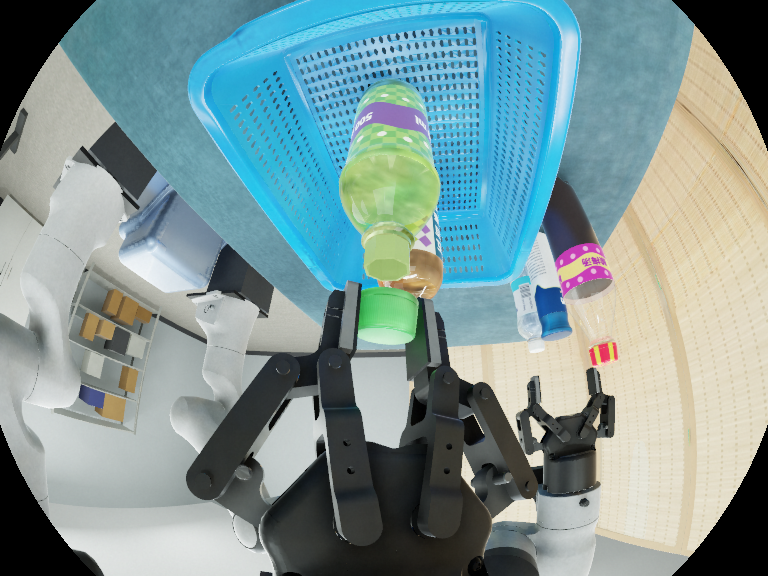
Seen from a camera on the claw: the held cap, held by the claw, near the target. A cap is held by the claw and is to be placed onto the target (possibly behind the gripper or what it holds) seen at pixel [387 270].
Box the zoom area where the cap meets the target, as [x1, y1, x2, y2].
[310, 220, 440, 350]
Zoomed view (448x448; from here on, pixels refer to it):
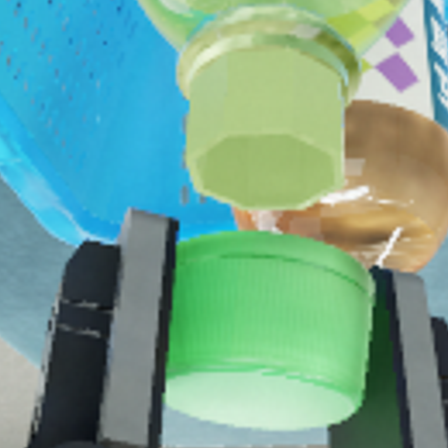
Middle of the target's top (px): (266, 173)
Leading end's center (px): (265, 278)
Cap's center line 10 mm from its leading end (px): (259, 344)
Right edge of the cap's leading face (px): (373, 288)
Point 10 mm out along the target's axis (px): (264, 230)
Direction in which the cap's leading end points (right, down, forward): [0.10, -0.89, 0.45]
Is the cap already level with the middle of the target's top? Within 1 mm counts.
No
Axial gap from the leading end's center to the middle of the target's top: 19 mm
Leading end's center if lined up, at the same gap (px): (262, 283)
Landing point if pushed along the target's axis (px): (269, 166)
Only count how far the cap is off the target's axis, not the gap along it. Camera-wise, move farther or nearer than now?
Farther
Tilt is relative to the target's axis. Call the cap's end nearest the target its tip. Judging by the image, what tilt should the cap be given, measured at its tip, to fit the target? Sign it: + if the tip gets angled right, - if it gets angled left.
-3°
